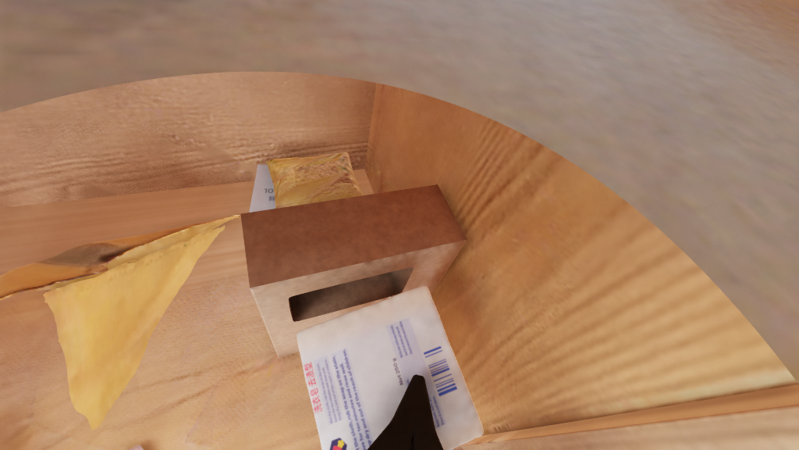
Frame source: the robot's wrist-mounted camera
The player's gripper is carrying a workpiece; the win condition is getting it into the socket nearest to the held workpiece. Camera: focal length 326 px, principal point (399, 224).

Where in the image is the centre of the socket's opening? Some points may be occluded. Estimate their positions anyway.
(352, 294)

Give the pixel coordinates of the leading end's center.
(365, 311)

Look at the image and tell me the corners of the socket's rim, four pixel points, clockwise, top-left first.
(287, 296), (414, 266), (401, 293), (292, 322)

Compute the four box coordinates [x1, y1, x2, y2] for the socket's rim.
[287, 266, 414, 322]

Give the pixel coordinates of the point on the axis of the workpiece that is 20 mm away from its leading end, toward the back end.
(376, 346)

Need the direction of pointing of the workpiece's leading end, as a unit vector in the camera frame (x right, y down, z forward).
[-0.35, -0.86, 0.37]

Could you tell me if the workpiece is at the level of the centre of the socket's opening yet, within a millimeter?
no

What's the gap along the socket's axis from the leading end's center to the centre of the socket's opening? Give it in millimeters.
15.7 mm

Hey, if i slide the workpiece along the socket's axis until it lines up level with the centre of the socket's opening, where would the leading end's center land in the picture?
(357, 286)

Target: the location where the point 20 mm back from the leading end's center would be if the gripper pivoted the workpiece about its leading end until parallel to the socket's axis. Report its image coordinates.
(376, 346)

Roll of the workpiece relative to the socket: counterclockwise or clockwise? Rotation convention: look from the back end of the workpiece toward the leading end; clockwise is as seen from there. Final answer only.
counterclockwise

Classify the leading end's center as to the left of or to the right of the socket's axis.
right

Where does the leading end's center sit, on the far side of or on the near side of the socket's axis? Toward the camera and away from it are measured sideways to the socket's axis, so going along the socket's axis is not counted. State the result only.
near side

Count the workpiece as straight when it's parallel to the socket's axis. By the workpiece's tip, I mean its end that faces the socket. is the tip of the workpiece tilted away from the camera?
no

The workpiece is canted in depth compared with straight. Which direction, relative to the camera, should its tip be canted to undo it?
Away from the camera
